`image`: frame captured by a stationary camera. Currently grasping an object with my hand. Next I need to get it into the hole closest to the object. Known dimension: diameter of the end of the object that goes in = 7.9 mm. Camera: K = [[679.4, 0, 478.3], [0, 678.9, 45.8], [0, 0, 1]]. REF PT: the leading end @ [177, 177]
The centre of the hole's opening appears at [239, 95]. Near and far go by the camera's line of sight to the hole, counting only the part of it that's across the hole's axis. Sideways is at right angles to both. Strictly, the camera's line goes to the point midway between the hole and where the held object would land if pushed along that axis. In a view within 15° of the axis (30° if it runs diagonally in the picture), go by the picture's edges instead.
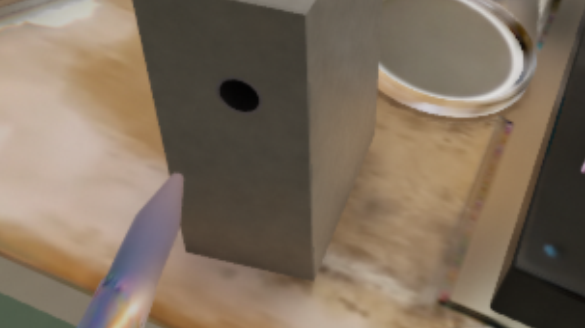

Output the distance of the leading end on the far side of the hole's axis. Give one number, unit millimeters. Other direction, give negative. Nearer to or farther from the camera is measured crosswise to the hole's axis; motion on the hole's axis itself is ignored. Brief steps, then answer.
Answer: Leading end at [177, 177], hole at [239, 95]
Gap along the axis ≈ 28.0 mm
Pushed straight in, it lands at [250, 72]
Its miss has a component of 26.0 px to the near side
Scale that way ≈ 3.41 px/mm
Offset = 26.0 / 3.41 = 7.6 mm
Final answer: -7.6

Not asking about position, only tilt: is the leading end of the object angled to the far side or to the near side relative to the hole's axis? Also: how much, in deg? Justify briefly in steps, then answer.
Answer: If it were straight, the object would be seen about 57° from end-on
It's seen about 47° from end-on
Its tail end leans 57 - 47 = 10° to the near side, so its leading end points to the far side
Final answer: 10° to the far side
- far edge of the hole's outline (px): [231, 107]
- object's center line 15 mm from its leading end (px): [145, 249]
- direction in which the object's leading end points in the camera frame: [-0.06, -0.55, 0.83]
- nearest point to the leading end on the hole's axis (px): [166, 201]
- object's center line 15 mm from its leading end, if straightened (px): [124, 252]
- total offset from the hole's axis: 7.7 mm
